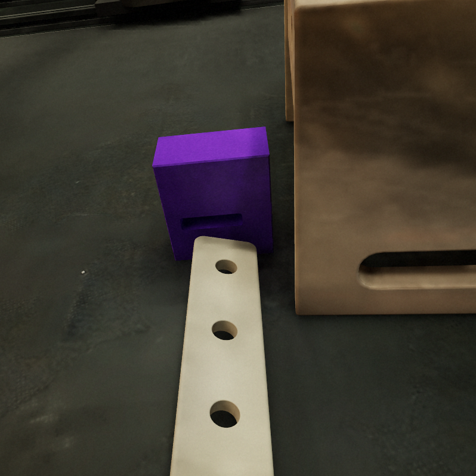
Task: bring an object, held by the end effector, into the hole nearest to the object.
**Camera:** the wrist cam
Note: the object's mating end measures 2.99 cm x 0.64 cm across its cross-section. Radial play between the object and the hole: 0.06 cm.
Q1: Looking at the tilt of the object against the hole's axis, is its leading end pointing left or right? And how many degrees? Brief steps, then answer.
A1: Leading end at x=224, y=242
50 mm back along its center line: x=223, y=318
If it were straight, that would be at x=224, y=322
The difference has a component of 1.3 px left
At about 2.49 px/mm, that's 1.3 / 2.49 = 0.5 mm
Its back end leans asin(0.5 / 50) = 1° that way, so its leading end points right
Final answer: right, 1 deg
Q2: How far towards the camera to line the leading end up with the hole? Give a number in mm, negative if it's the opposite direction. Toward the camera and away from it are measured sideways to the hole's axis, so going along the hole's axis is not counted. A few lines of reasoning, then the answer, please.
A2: Leading end at x=224, y=242, hole at x=211, y=221
Gap along the axis ≈ 11.9 mm
Pushed straight in, it lands at x=224, y=227
Its miss has a component of 5.4 px farther from the camera
Scale that way ≈ 1.59 px/mm
Offset = 5.4 / 1.59 = 3.4 mm
Final answer: 3.4
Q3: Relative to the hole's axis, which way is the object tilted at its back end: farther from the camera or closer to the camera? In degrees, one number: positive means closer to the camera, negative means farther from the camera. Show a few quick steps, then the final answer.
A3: If it were straight, the object would be seen about 40° from end-on
It's seen about 37° from end-on
Its back end leans 40 - 37 = 3° closer to the camera, so its leading end points farther from the camera
Final answer: 3
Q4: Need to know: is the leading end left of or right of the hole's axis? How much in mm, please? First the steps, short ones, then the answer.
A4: Leading end at x=224, y=242, hole at x=211, y=221
Gap along the axis ≈ 11.9 mm
Pushed straight in, it lands at x=224, y=227
Its miss has a component of 13.1 px right
Scale that way ≈ 2.0 px/mm
Offset = 13.1 / 2.0 = 6.6 mm
Final answer: right, 6.6 mm
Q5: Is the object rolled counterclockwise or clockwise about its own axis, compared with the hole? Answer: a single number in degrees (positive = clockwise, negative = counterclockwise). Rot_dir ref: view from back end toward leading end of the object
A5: 15
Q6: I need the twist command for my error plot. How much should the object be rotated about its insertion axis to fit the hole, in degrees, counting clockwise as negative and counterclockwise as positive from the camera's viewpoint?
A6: 15°
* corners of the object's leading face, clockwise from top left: x=197, y=234, x=252, y=240, x=250, y=251, x=196, y=244
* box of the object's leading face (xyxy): [196, 234, 252, 251]
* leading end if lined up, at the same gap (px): x=210, y=237
